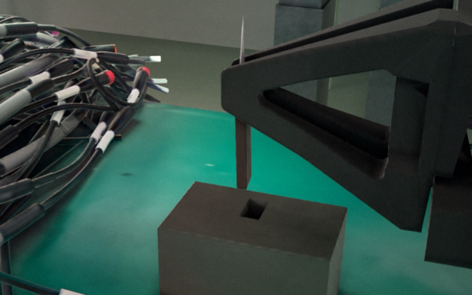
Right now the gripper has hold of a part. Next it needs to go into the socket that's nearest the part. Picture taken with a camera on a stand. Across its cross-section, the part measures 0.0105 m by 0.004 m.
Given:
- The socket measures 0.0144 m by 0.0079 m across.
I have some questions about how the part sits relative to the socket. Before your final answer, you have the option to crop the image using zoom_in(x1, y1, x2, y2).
zoom_in(170, 110, 310, 250)
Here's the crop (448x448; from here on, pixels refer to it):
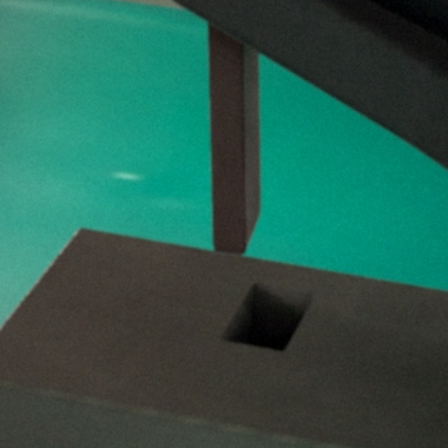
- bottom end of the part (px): (237, 238)
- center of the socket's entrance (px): (268, 316)
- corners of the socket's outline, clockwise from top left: (254, 282), (316, 293), (284, 351), (219, 339)
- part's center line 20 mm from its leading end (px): (234, 84)
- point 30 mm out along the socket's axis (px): (277, 88)
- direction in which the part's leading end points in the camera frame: [0.02, 0.91, 0.42]
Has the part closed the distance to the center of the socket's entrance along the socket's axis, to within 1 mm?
no
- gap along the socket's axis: 10.0 mm
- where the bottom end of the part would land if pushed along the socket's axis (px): (235, 312)
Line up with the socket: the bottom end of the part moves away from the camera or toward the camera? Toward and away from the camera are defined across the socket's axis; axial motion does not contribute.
toward
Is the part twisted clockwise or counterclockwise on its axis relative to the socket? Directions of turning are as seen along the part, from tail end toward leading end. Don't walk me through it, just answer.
counterclockwise
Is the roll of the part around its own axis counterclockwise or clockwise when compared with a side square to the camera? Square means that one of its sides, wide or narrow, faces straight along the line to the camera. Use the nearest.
clockwise
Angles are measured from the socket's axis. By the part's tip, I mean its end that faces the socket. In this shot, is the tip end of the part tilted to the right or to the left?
It's tilted to the right.
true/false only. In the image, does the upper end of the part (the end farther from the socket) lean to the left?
true
